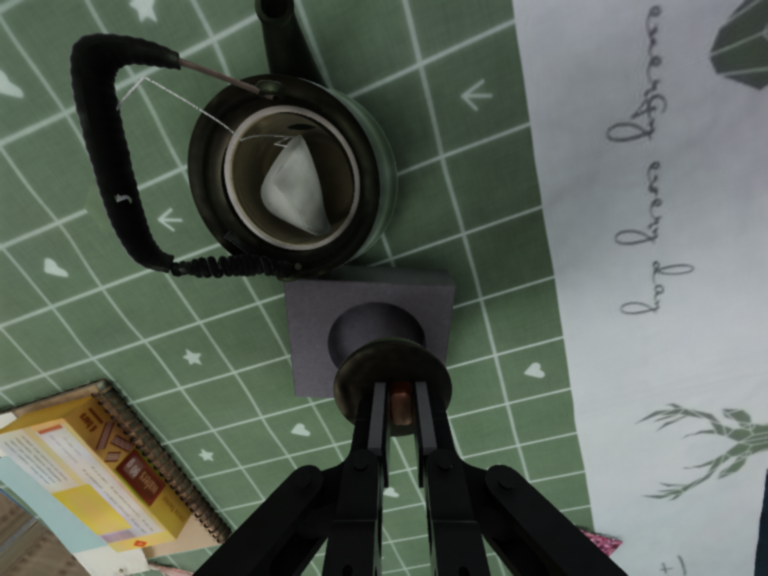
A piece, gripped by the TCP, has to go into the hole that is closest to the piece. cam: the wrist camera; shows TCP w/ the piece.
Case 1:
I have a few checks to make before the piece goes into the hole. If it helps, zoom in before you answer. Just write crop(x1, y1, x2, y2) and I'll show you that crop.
crop(290, 230, 510, 450)
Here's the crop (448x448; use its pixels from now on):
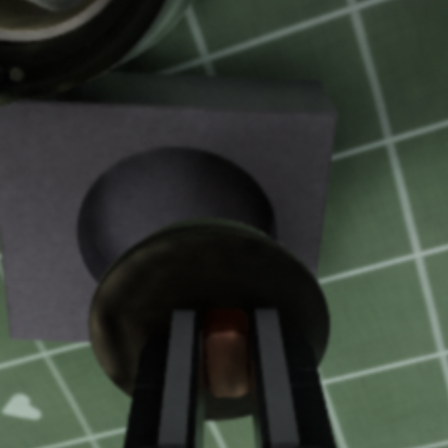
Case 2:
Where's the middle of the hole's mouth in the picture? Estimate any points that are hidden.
[176, 238]
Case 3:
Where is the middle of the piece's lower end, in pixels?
[208, 296]
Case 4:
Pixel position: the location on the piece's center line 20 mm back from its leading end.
[208, 352]
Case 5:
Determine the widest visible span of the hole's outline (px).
200 px
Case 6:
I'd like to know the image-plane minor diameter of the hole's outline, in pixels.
171 px
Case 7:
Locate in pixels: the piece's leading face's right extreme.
[300, 300]
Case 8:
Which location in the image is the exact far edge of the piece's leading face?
[203, 366]
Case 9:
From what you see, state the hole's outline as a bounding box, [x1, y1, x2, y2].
[76, 146, 276, 318]
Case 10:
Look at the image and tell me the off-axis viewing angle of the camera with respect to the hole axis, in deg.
33°
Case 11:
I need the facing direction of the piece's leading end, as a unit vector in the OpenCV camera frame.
[0.02, -0.38, 0.92]
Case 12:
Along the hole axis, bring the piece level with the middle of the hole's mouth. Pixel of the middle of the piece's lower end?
[208, 247]
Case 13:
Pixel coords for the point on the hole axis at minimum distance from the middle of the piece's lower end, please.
[171, 285]
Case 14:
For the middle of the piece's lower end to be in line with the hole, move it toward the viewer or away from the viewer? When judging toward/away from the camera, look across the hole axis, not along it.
Toward
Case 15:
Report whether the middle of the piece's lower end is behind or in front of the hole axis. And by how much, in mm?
Behind, 2.7 mm
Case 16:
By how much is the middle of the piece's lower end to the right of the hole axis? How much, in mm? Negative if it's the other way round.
9.8
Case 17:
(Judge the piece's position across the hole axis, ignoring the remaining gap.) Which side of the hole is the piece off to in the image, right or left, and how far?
Right, 9.8 mm
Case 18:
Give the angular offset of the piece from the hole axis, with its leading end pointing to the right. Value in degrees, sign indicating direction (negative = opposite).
-1
